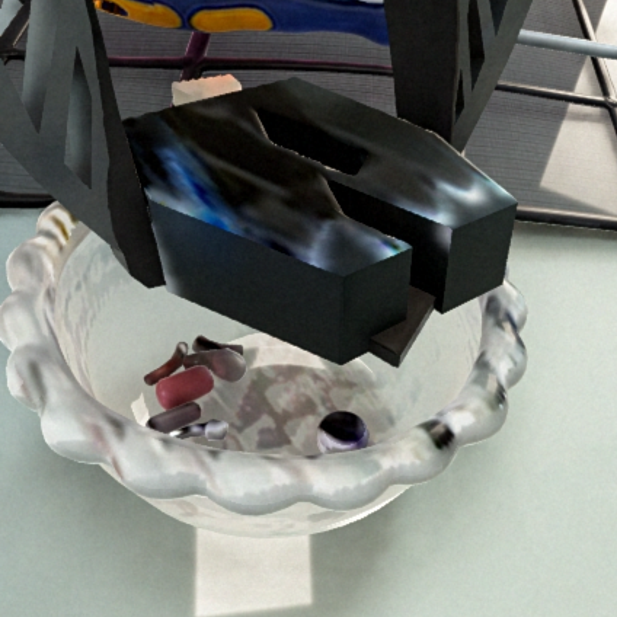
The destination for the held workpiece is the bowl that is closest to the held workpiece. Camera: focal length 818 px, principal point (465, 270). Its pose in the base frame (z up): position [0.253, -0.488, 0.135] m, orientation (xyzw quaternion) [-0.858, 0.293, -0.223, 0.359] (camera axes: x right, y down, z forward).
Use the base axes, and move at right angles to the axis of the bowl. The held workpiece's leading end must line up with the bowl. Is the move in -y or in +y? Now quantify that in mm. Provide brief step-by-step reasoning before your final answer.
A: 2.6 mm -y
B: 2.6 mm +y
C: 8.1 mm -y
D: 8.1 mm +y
Move right ≈ -4.7 mm, along [0.82, -0.58, 0.00]
Move away from the camera ≈ 6.5 mm, along [0.58, 0.82, 0.00]
y: -4.7 × -0.58 + 6.5 × 0.82 = 8.1 mm
=> D
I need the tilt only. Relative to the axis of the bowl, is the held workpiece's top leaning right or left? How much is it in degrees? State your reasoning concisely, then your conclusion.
Lower end at (312, 250)
10 mm back along its center line: (314, 200)
If it were straight, that would be at (315, 201)
The difference has a component of 0.5 px left
At about 6.6 px/mm, that's 0.5 / 6.6 = 0.1 mm
Its top leans asin(0.1 / 10) = 1° that way, so its lower end points right
=> 1 degree left
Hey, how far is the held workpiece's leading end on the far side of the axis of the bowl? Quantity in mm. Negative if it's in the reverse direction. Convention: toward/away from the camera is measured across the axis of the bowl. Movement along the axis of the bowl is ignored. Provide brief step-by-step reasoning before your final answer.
Lower end at (312, 250), bowl at (282, 276)
Gap along the axis ≈ 11.7 mm
Pushed straight in, it lands at (308, 302)
Its miss has a component of 25.3 px toward the camera
Scale that way ≈ 3.93 px/mm
Offset = 25.3 / 3.93 = 6.4 mm
=> -6.4
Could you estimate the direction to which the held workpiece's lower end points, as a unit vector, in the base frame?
[-0.01, -0.02, -1.00]
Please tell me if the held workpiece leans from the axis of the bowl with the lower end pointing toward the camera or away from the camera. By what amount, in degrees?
1 degree toward
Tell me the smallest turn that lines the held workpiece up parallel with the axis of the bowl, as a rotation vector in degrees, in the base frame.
[1, 0, 0]
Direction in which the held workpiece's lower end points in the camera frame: [-0.16, 0.76, 0.63]
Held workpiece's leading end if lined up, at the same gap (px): (284, 224)
